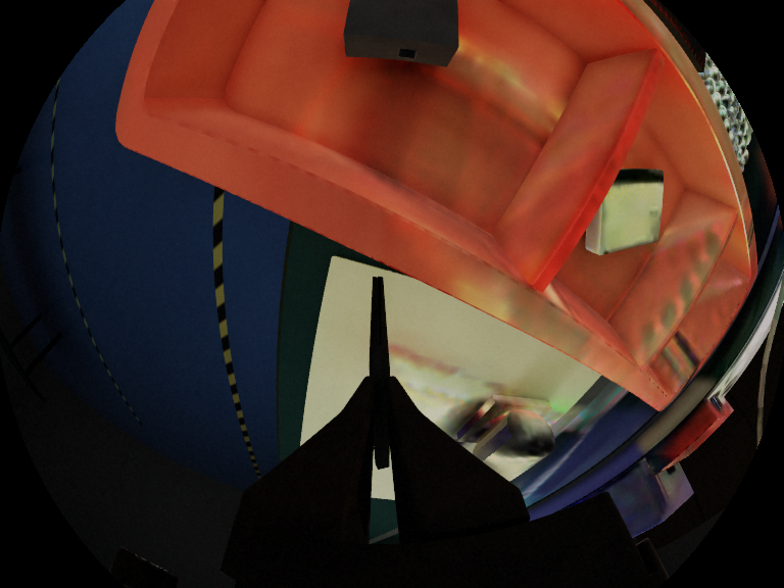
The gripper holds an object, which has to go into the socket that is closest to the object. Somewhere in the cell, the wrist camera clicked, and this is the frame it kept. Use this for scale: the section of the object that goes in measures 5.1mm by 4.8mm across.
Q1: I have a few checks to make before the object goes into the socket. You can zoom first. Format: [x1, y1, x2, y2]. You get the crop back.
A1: [170, 0, 640, 470]
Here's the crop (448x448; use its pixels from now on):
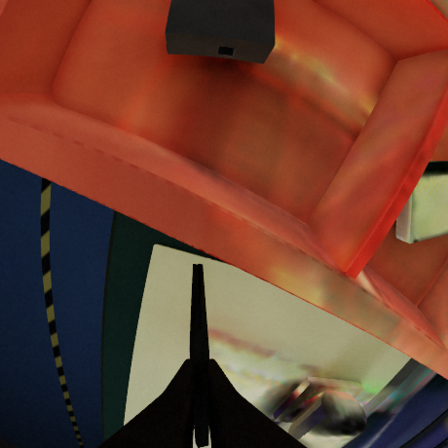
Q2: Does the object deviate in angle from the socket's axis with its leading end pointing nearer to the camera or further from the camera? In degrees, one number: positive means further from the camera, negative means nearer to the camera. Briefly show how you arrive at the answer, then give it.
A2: Leading end at [197, 264]
50 mm back along its center line: [199, 376]
If it were straight, that would be at [192, 368]
The difference has a component of 8.3 px nearer to the camera
At about 1.23 px/mm, that's 8.3 / 1.23 = 6.7 mm
Its tail end leans asin(6.7 / 50) = 8° that way, so its leading end points further from the camera
Answer: 8
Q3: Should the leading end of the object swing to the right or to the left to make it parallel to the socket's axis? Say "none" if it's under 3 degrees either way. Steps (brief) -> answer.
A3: Leading end at [197, 264]
50 mm back along its center line: [199, 376]
If it were straight, that would be at [192, 368]
The difference has a component of 7.6 px to the right
At about 2.17 px/mm, that's 7.6 / 2.17 = 3.5 mm
Its tail end leans asin(3.5 / 50) = 4° that way, so its leading end points to the left
Answer: right
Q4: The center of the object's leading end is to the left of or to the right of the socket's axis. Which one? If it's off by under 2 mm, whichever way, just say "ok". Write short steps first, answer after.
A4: Leading end at [197, 264], socket at [226, 50]
Gap along the axis ≈ 95.3 mm
Pushed straight in, it lands at [213, 49]
Its miss has a component of 13.0 px to the left
Scale that way ≈ 2.34 px/mm
Offset = 13.0 / 2.34 = 5.6 mm
Answer: left
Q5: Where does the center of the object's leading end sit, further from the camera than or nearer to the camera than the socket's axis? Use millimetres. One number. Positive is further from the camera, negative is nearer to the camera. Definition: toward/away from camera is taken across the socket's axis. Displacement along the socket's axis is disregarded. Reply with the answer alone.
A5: -0.6
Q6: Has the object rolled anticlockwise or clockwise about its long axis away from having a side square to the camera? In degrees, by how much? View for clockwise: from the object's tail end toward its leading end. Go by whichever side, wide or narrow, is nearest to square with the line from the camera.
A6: Hard to tell from this view: somewhere between 42 degrees clockwise and 4 degrees clockwise. I'd look again from closer, or from another side.
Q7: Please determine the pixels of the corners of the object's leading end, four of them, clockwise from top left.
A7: [192, 263], [199, 263], [203, 264], [195, 264]
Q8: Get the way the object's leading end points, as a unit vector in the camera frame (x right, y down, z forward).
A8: [-0.01, -0.99, -0.13]
